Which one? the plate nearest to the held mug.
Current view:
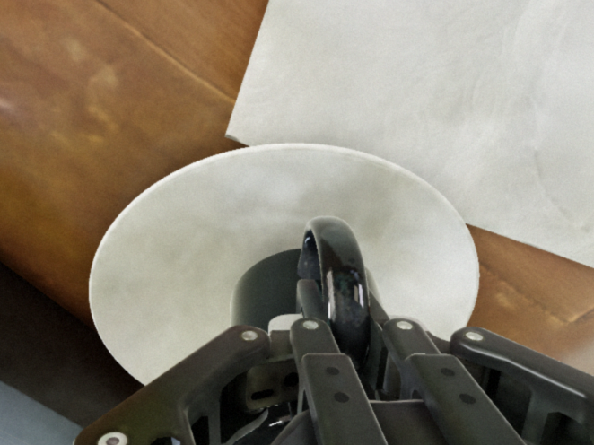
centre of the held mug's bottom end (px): [304, 304]
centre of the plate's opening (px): [283, 321]
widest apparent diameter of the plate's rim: 378 px
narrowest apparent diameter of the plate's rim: 265 px
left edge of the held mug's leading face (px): [231, 311]
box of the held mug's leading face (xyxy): [230, 246, 378, 351]
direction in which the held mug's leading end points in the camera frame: [-0.03, -0.63, 0.78]
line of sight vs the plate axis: 47.9°
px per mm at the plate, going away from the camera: 1.2
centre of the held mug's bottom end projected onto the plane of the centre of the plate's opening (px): [304, 301]
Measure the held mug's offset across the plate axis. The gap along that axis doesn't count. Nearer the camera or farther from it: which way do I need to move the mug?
Farther from it.
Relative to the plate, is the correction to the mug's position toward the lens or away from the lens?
Away from the lens
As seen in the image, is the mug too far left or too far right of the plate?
Too far right
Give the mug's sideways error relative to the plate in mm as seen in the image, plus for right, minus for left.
+12.9 mm
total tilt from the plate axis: 0.5°
